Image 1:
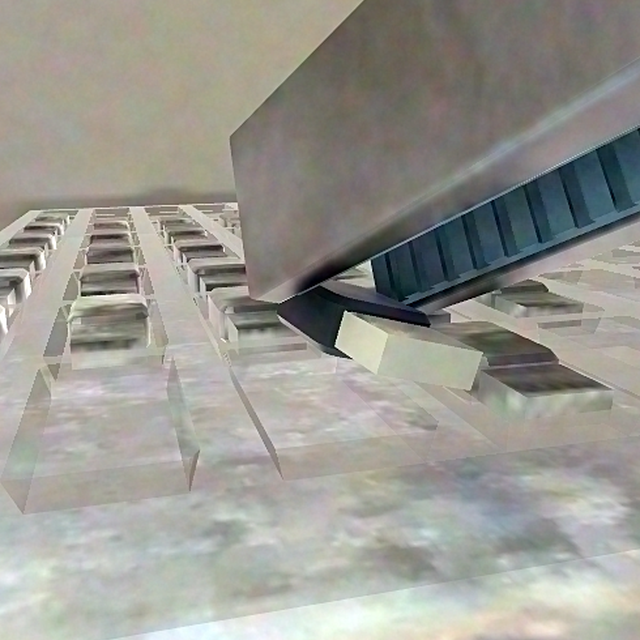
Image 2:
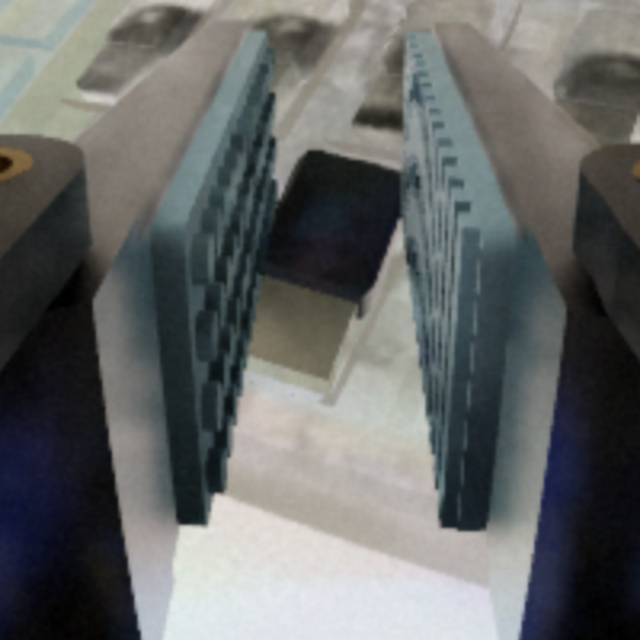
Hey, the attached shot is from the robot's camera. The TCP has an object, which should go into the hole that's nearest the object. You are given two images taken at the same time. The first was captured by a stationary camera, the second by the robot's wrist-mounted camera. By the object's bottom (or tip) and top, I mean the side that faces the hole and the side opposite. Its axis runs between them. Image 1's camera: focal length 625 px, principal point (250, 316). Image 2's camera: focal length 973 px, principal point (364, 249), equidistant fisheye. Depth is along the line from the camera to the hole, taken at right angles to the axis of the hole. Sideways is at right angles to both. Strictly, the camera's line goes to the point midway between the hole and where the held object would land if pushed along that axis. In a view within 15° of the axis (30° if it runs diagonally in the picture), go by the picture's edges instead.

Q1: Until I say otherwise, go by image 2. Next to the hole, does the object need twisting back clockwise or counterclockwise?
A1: clockwise

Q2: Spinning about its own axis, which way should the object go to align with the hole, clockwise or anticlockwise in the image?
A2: It should go clockwise.

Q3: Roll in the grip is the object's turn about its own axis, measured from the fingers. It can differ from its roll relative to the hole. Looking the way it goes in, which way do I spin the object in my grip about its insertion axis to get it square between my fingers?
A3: Counterclockwise

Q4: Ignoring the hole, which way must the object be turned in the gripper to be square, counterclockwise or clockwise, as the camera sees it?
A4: It must be turned counterclockwise in the gripper.

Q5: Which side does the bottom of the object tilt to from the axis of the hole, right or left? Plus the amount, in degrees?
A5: 12 degrees left

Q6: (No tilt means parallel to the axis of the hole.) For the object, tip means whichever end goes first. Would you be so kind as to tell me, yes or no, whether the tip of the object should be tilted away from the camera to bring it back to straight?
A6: No

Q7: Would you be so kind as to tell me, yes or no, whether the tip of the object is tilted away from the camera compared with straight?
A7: Yes

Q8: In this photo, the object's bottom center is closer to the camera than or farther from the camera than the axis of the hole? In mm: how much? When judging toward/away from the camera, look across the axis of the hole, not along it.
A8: 6.0 mm closer
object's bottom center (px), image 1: (357, 354)
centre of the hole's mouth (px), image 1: (314, 382)
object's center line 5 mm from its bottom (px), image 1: (368, 316)
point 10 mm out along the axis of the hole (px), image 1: (315, 310)
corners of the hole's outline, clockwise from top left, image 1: (221, 350), (339, 340), (446, 428), (275, 448)
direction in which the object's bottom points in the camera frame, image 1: [-0.25, 0.95, 0.17]
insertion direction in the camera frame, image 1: [0.02, 0.97, 0.26]
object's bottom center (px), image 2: (321, 281)
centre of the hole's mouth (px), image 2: (316, 270)
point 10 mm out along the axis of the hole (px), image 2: (292, 223)
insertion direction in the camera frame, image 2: [0.25, 0.58, 0.77]
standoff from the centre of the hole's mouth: 4.9 mm
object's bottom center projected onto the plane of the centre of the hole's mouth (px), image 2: (332, 303)
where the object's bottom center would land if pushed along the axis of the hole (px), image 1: (356, 390)
